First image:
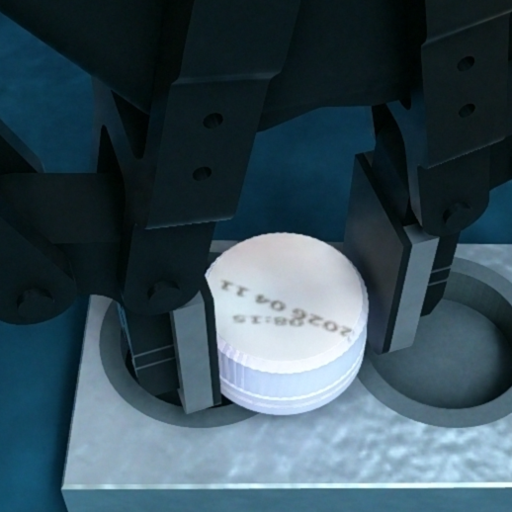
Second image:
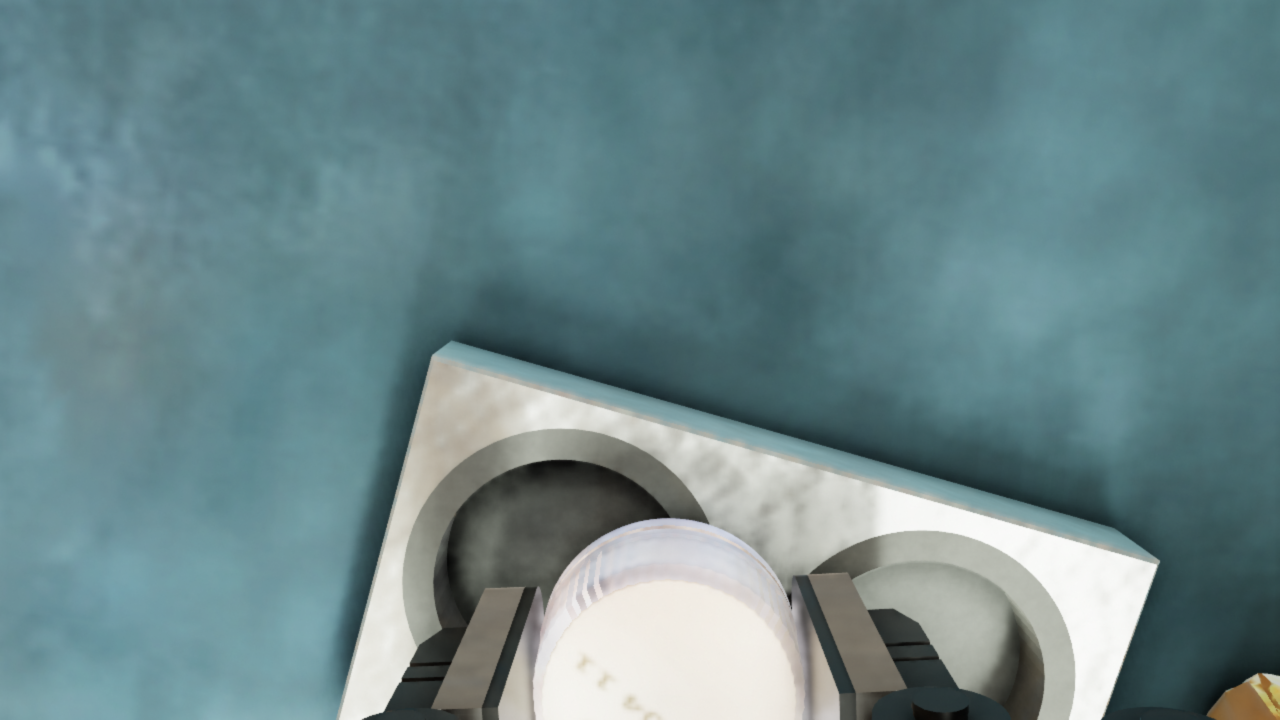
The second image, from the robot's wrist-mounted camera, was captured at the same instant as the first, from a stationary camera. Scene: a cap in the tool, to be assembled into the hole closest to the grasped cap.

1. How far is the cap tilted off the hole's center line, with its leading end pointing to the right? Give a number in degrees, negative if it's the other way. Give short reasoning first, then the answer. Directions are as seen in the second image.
Leading end at [668, 640]
10 mm back along its center line: [669, 671]
If it were straight, that would be at [670, 671]
The difference has a component of 0.6 px to the left
At about 8.21 px/mm, that's 0.6 / 8.21 = 0.1 mm
Its back end leans asin(0.1 / 10) = 1° that way, so its leading end points to the right
Final answer: 1
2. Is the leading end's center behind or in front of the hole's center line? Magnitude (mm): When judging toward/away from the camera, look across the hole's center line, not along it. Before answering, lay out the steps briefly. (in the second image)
The second image: leading end at [668, 640], hole at [562, 586]
The first image: leading end at [281, 342], hole at [205, 334]
Let g be the gap along the axis, d the offset away from the second image's camera, and s the offset to the right in the second image
s ≈ 14.4 mm
In the second image it looks 3.9 mm out along the axis: 0.33 g + 0.93 d - 0.13 s = 3.9
In the first image it looks -2.7 mm out along the axis: 0.56 g - 0.83 d + 0.09 s = -2.7
Solving: g = 1.4 mm, d = 5.7 mm
Final answer: 5.7 mm behind
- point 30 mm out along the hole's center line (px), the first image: [199, 239]
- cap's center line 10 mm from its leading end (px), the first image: [282, 313]
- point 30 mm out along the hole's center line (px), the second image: [541, 681]
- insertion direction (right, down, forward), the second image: [0.01, -0.14, 0.99]
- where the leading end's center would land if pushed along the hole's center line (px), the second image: [668, 636]
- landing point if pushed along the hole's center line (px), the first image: [281, 346]
